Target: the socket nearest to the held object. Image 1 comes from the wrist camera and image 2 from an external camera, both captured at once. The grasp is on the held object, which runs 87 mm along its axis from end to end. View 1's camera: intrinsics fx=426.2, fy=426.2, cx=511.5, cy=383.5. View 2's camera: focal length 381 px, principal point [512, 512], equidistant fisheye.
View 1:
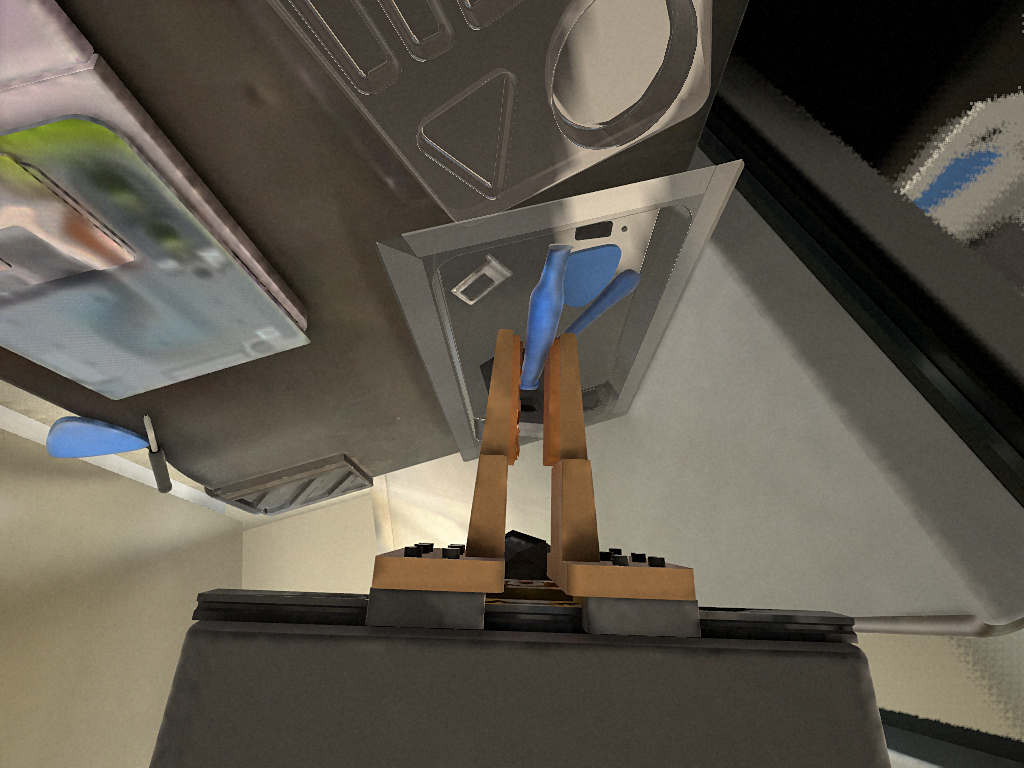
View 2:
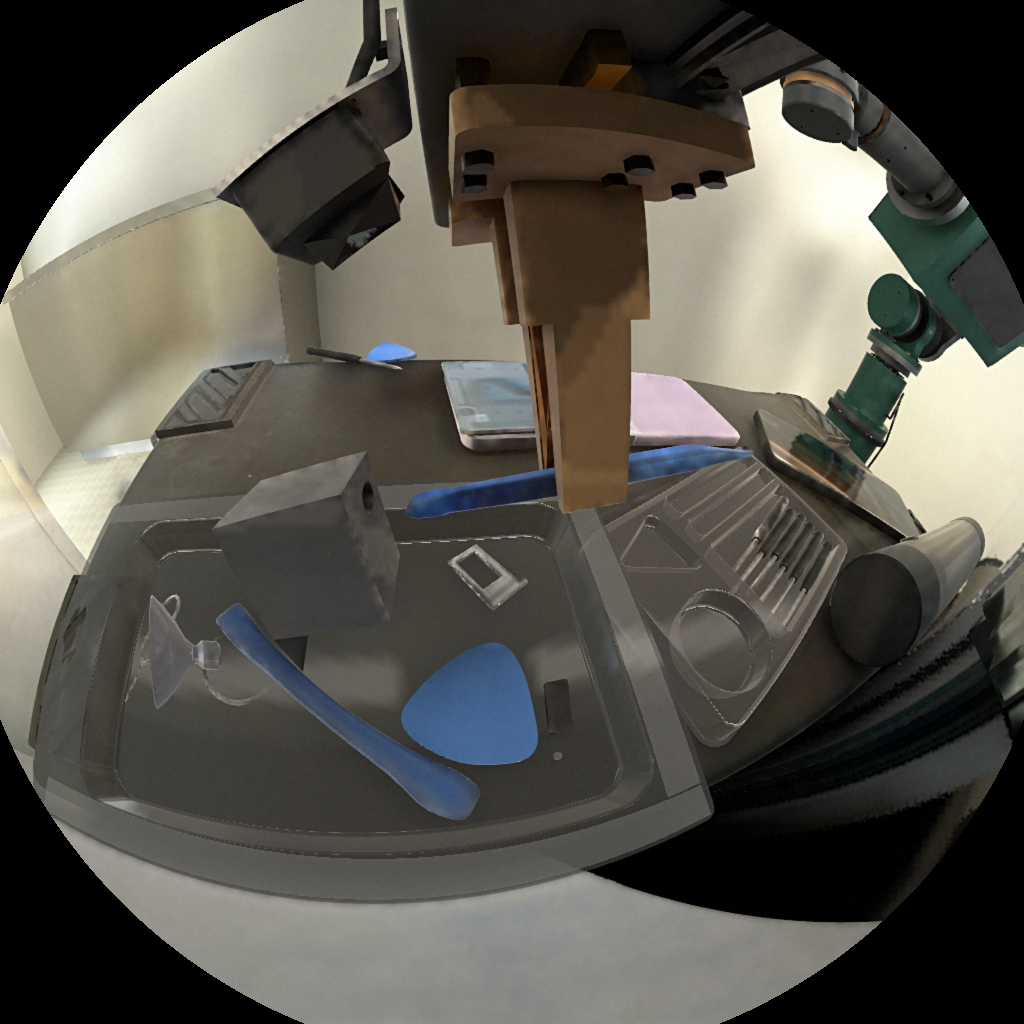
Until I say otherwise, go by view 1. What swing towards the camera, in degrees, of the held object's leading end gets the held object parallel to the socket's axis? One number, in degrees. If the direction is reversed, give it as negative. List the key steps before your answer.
Leading end at [525, 387]
50 mm back along its center line: [539, 331]
If it were straight, that would be at [535, 334]
The difference has a component of 3.7 px away from the camera
At about 3.48 px/mm, that's 3.7 / 3.48 = 1.1 mm
Its rear end leans asin(1.1 / 50) = 1° that way, so its leading end points towards the camera
Final answer: -1
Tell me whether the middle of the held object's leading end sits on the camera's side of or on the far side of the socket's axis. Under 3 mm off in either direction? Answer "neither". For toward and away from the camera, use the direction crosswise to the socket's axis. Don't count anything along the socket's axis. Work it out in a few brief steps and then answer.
View 1: leading end at [525, 387], socket at [526, 404]
View 2: leading end at [406, 507], socket at [368, 496]
Let g be the gap along the axis, d the offset away from view 1's camera, and s the offset to the right in view 1
s ≈ -1.4 mm
In view 1 it looks 6.1 mm out along the axis: 0.25 g + 0.97 d + 0.02 s = 6.1
In view 2 it looks 7.4 mm out along the axis: 0.96 g + 0.07 d - 0.27 s = 7.4
Solving: g = 7.0 mm, d = 4.5 mm
Final answer: Far side
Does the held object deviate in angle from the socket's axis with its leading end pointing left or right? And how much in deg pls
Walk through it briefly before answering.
Leading end at [525, 387]
50 mm back along its center line: [539, 331]
If it were straight, that would be at [535, 334]
The difference has a component of 2.7 px right
At about 3.78 px/mm, that's 2.7 / 3.78 = 0.7 mm
Its rear end leans asin(0.7 / 50) = 1° that way, so its leading end points left
Final answer: 1° left
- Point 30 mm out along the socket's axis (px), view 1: [531, 382]
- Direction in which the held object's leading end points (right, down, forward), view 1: [-0.04, 0.30, 0.95]
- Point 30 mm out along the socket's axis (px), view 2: [508, 465]
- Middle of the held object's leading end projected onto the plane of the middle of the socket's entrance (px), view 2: [375, 514]
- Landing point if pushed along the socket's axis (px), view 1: [524, 392]
